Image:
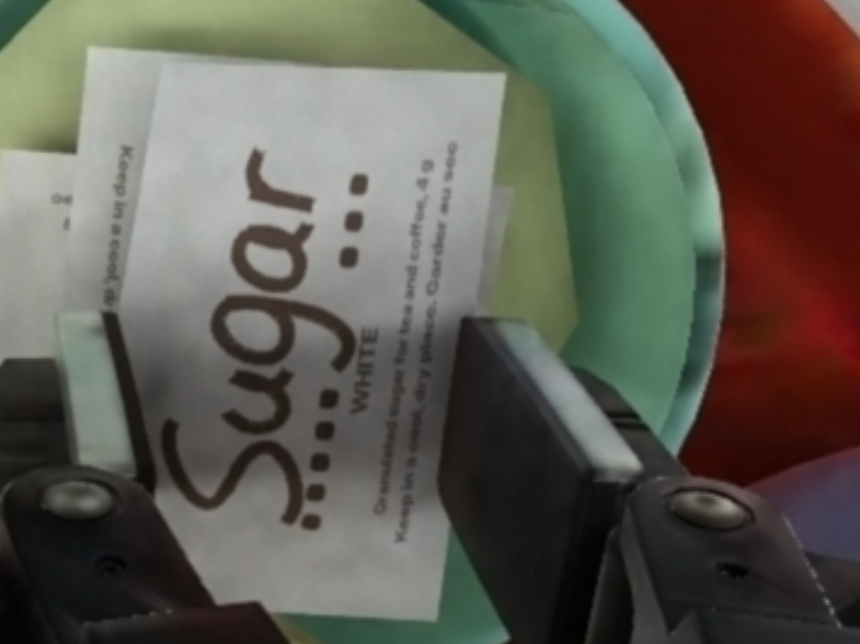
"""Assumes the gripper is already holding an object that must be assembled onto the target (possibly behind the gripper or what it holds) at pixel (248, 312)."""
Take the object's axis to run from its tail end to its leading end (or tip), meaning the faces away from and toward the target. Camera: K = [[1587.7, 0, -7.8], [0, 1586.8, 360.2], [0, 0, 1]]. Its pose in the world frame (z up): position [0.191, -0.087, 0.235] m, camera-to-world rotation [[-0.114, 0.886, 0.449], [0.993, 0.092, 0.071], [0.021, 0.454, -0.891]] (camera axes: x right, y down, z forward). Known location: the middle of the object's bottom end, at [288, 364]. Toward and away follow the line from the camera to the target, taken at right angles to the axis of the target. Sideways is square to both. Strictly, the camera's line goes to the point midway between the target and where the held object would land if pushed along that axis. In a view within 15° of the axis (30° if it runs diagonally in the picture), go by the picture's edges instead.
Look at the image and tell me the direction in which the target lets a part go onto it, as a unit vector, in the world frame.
[0.00, 0.00, -1.00]
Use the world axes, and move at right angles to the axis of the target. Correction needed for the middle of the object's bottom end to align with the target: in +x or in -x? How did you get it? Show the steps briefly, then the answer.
Move right ≈ -2.0 mm, along [-0.50, 0.86, 0.00]
Move away from the camera ≈ 1.7 mm, along [0.86, 0.50, 0.00]
x: -2.0 × -0.5 + 1.7 × 0.86 = 2.5 mm
Answer: +x
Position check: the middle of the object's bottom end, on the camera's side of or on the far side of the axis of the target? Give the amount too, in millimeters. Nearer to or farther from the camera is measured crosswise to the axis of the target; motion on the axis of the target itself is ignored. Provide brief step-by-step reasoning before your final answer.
Leading end at [288, 364], target at [248, 312]
Gap along the axis ≈ 17.8 mm
Pushed straight on, it lands at [259, 294]
Its miss has a component of 12.9 px towards the camera
Scale that way ≈ 7.69 px/mm
Offset = 12.9 / 7.69 = 1.7 mm
Answer: 1.7 mm to the camera's side
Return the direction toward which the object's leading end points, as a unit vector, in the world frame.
[-0.01, 0.00, -1.00]
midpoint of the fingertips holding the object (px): [271, 402]
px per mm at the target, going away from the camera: 7.7
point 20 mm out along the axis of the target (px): [279, 393]
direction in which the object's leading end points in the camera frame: [-0.02, -0.46, 0.89]
